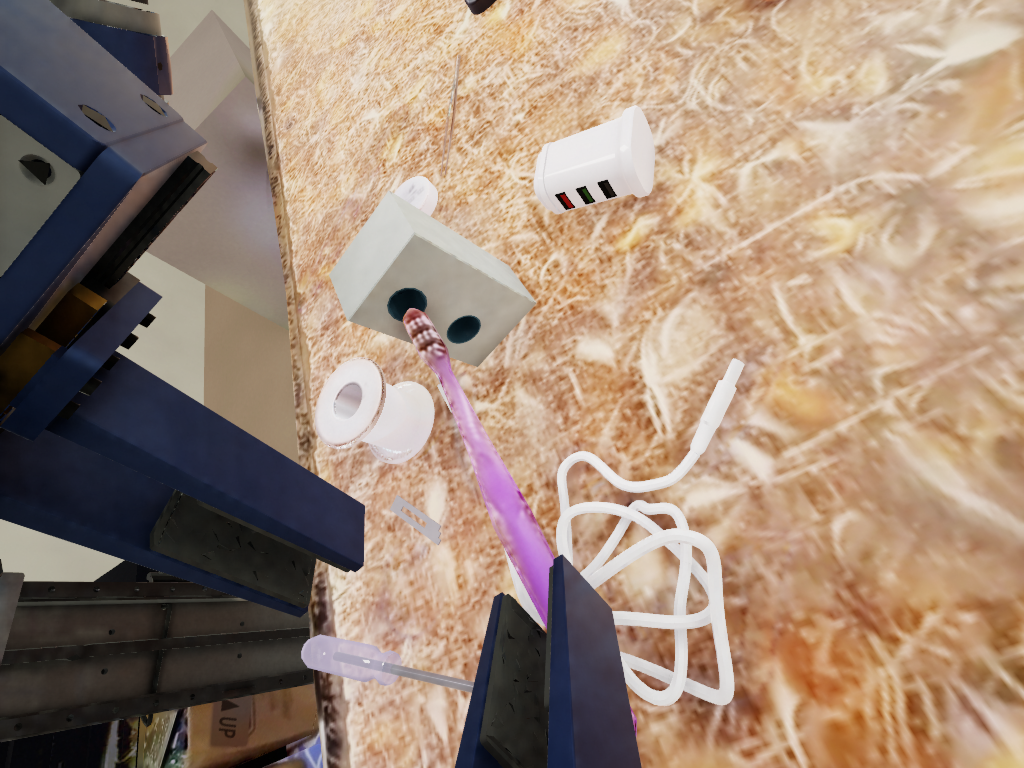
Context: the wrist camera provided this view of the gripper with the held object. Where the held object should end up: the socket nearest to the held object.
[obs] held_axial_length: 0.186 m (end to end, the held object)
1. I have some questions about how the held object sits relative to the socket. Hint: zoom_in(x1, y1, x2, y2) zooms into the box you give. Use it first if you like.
zoom_in(330, 250, 470, 390)
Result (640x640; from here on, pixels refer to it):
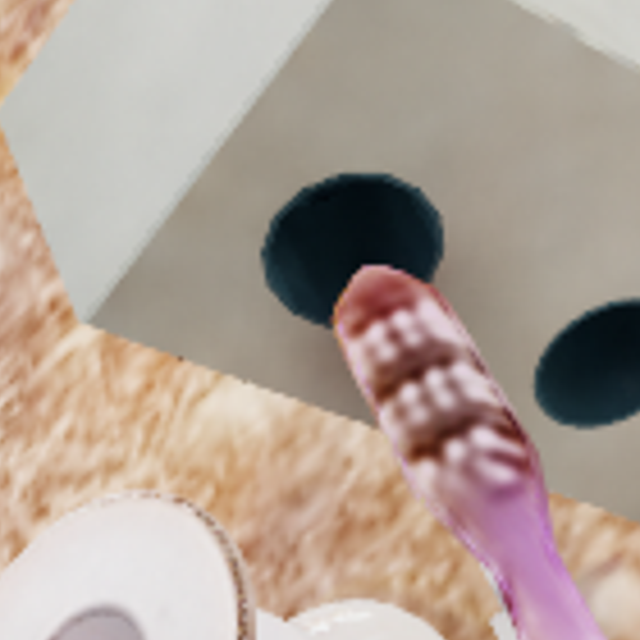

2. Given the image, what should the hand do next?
Tilt the held object's rear end 6° toward the viewer, pivoting on its leading end. Shift the held object 2.7 mm toward the viewer. Then slide it straight in.
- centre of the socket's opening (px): (353, 253)
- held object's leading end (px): (377, 287)
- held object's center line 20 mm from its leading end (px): (447, 428)
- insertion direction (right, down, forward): [-0.44, -0.71, 0.56]
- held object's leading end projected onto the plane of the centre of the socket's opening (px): (367, 268)
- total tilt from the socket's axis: 6°
